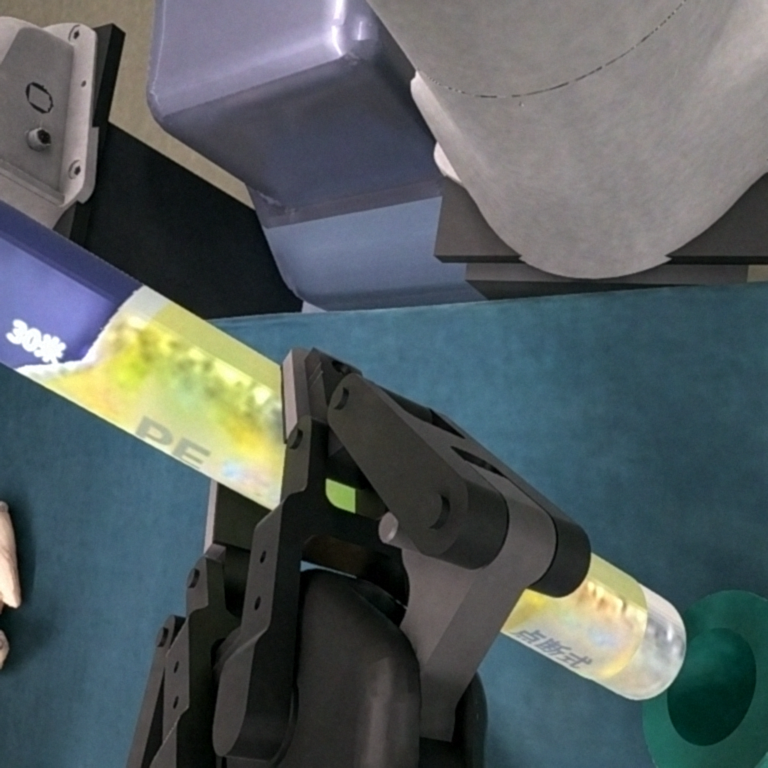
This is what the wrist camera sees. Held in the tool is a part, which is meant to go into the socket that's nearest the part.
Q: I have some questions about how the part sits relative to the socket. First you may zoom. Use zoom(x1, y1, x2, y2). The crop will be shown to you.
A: zoom(388, 388, 768, 768)
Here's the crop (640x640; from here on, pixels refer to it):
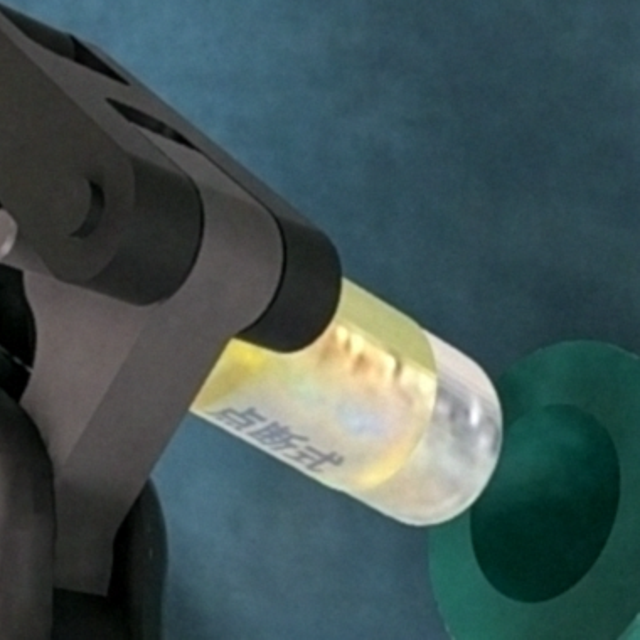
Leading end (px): (434, 438)
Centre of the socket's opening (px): (539, 497)
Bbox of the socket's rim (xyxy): [470, 403, 620, 602]
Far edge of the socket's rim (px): (482, 465)
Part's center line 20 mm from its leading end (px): (362, 397)
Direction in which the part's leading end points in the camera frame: [0.83, 0.51, 0.23]
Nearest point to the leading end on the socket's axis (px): (475, 461)
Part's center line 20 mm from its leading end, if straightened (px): (351, 391)
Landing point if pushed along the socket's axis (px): (494, 472)
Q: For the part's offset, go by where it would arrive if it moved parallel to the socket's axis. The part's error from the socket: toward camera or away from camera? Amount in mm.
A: Away from camera, 15 mm.
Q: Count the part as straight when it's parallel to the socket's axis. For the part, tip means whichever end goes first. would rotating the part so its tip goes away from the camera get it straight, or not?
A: no
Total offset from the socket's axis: 15 mm
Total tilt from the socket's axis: 11.5 degrees
